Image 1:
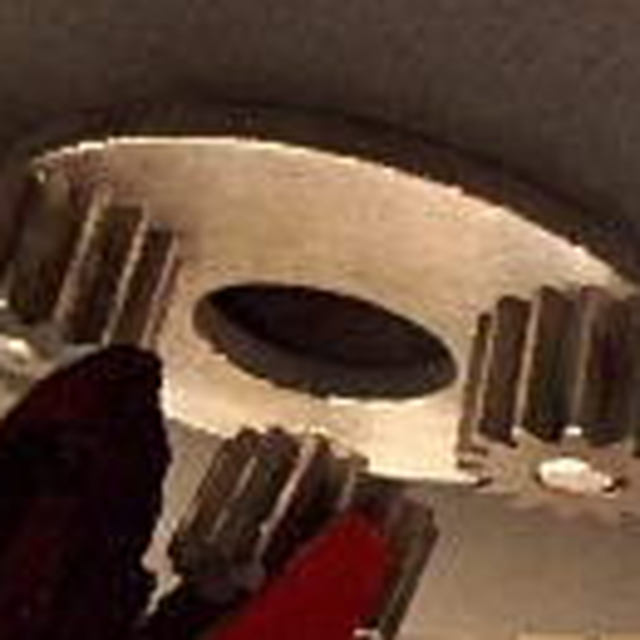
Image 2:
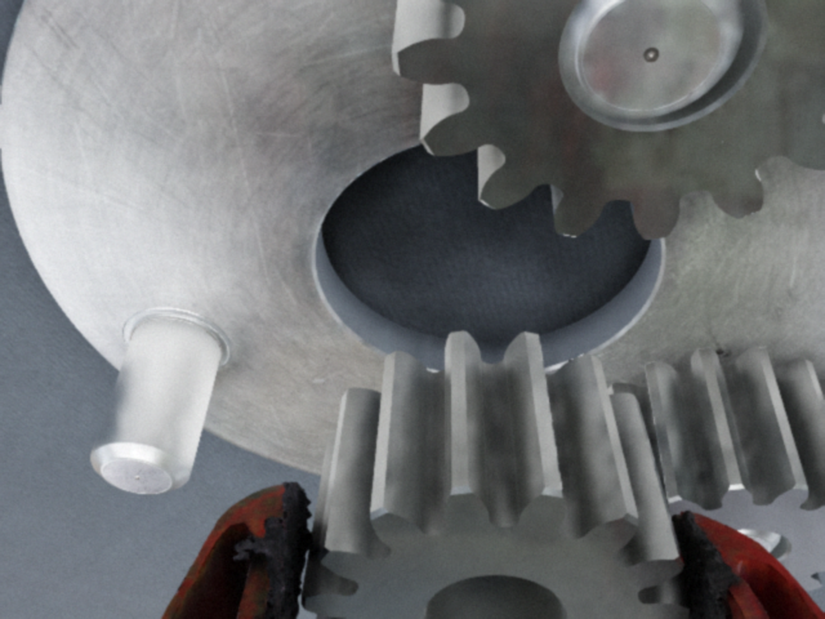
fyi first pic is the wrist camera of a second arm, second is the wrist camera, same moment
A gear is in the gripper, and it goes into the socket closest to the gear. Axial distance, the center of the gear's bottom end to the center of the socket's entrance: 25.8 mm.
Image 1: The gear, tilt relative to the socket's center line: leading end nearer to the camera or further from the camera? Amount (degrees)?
4.7 deg further

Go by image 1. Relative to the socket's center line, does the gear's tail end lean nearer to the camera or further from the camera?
nearer

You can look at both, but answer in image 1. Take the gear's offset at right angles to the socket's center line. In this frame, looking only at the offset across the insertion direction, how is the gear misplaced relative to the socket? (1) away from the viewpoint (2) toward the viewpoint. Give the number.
1

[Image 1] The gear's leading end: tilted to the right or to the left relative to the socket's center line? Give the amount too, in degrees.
12.4 deg right

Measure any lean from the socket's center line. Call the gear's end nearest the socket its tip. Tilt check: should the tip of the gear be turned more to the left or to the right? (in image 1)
left

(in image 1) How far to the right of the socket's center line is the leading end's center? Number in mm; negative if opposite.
7.2

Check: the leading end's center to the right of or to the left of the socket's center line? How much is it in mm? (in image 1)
7.2 mm right
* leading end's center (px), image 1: (331, 489)
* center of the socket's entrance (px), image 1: (322, 349)
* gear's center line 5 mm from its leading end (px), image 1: (320, 512)
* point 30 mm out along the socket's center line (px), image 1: (288, 498)
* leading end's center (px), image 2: (485, 453)
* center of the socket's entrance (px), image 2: (485, 275)
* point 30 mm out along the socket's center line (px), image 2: (487, 451)
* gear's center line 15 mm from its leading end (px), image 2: (490, 544)
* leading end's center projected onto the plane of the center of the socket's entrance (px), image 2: (483, 308)
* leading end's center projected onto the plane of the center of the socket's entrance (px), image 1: (359, 362)

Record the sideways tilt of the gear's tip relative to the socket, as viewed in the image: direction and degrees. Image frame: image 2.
Left, 1.8°

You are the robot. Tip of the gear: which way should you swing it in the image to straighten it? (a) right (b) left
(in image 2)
a
